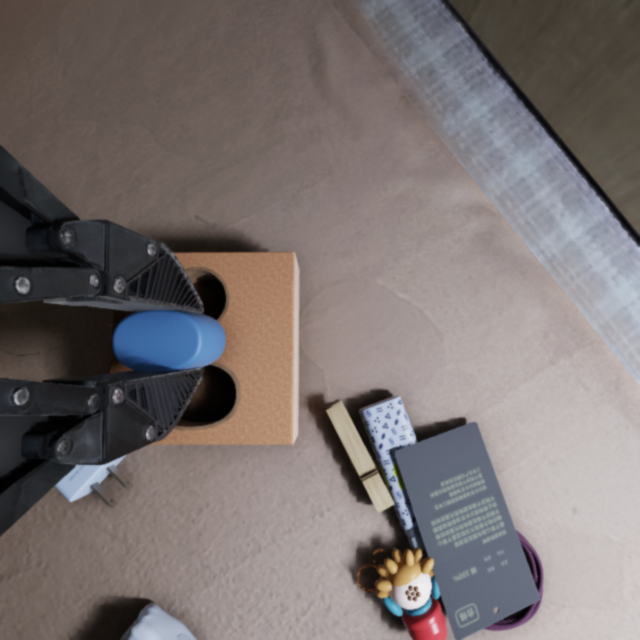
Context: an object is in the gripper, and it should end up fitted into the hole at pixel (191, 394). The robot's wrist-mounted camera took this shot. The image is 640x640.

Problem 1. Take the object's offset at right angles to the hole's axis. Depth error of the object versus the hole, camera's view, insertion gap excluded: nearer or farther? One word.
farther
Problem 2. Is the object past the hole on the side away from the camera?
Yes
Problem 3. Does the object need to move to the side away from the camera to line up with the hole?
No
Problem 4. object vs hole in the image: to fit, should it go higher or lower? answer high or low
low
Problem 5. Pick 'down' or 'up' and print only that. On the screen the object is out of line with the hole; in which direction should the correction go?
down
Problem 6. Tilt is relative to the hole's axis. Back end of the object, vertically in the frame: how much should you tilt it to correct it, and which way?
5°, up
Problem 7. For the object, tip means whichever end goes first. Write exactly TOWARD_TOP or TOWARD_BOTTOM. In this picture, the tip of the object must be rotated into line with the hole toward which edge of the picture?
TOWARD_BOTTOM
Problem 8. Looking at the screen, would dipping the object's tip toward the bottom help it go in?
Yes
